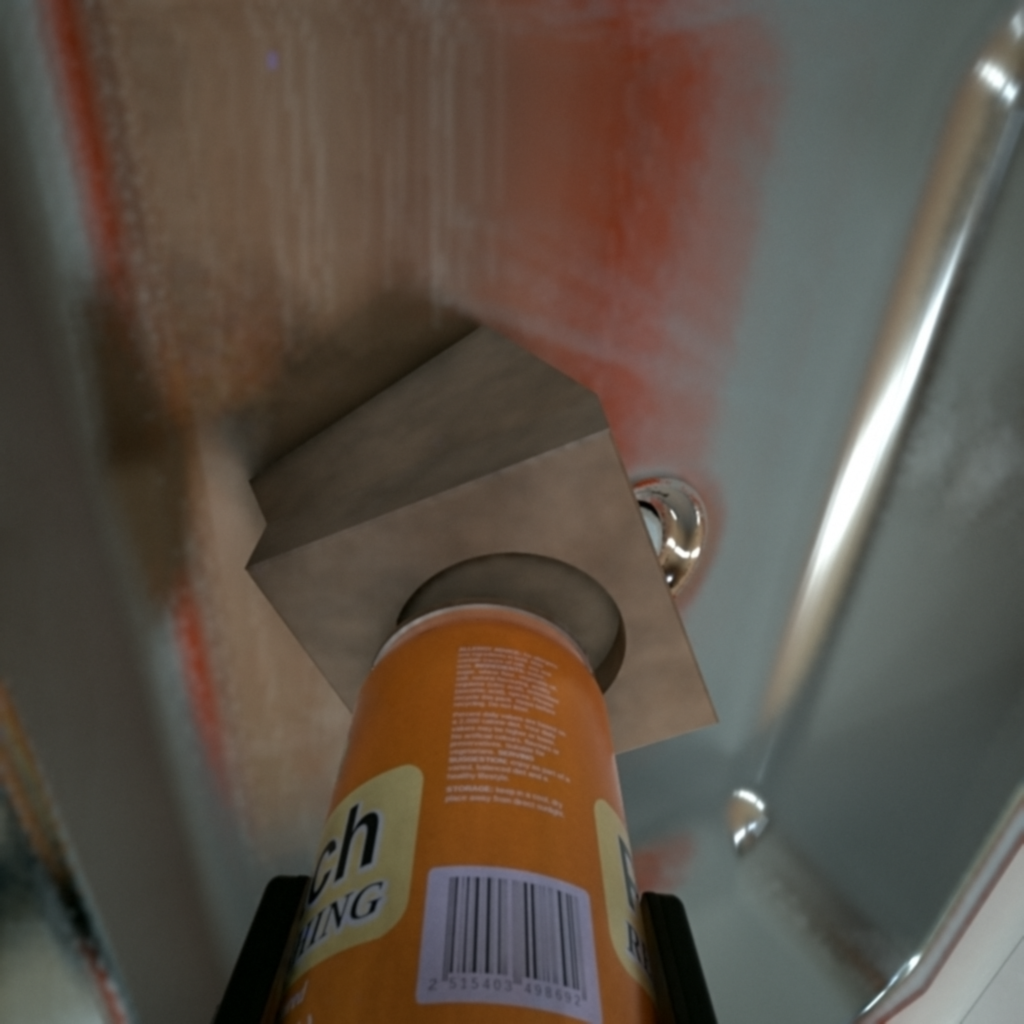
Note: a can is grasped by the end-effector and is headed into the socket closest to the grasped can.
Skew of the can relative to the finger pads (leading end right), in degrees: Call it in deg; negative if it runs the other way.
-1
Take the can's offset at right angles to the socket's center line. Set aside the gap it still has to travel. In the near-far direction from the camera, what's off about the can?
It's too far from the camera.
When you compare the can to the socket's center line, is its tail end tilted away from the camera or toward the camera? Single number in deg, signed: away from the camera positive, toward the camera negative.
-1
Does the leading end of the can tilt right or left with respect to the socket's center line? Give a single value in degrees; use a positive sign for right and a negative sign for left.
1
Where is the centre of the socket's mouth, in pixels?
(509, 650)
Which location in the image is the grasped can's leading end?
(482, 687)
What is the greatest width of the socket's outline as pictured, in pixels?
234 px
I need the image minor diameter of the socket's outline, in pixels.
180 px
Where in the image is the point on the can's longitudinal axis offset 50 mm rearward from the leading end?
(474, 885)
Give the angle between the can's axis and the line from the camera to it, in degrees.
43 deg
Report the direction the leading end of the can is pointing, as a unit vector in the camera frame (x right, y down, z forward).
[-0.01, -0.48, 0.87]
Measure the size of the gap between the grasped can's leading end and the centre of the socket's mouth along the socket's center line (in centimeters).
0.5 cm
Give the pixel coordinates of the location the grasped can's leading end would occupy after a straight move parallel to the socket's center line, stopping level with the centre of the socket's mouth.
(482, 671)
